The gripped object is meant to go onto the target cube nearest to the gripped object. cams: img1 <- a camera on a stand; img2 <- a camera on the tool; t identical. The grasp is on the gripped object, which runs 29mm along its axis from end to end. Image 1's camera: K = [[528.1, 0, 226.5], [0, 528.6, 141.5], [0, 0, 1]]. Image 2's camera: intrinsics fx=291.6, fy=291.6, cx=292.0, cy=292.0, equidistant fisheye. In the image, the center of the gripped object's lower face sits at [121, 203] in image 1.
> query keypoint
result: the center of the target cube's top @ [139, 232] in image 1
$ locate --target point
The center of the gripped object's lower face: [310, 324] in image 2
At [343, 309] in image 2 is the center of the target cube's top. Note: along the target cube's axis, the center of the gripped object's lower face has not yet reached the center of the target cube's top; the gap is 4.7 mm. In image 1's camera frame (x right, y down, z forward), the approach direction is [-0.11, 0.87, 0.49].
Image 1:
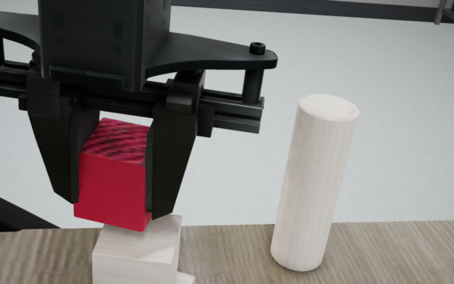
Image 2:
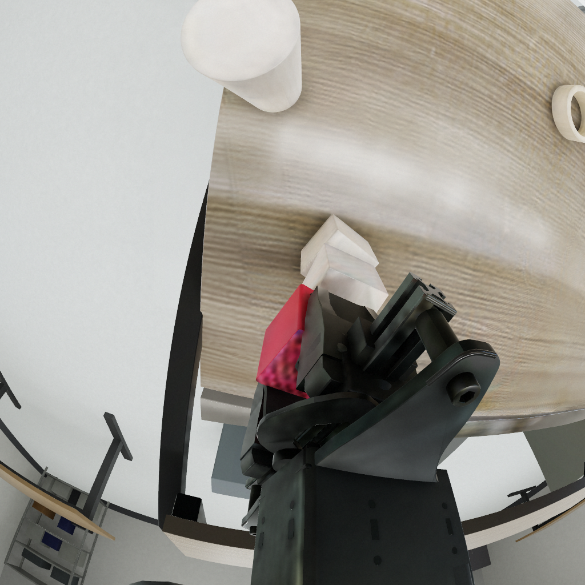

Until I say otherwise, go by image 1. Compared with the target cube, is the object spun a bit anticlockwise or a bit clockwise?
clockwise
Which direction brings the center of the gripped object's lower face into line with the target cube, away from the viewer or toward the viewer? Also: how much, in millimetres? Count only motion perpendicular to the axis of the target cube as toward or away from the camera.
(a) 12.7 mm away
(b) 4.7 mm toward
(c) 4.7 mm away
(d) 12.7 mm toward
d
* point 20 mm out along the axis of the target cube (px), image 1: [141, 190]
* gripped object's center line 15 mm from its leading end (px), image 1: [122, 172]
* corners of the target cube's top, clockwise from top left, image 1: [111, 205], [182, 214], [172, 263], [90, 253]
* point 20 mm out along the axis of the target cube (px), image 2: [349, 339]
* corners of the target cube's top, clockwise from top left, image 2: [329, 267], [389, 295], [354, 345], [297, 323]
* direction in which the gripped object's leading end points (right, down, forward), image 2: [0.03, -0.50, 0.87]
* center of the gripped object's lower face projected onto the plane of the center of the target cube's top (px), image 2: [310, 317]
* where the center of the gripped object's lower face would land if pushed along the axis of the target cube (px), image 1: [121, 212]
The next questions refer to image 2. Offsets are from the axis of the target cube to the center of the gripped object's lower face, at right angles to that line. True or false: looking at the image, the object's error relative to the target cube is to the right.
False
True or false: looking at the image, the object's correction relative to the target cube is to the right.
True
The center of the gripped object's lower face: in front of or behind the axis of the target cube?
behind
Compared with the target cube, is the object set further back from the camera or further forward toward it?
Further back
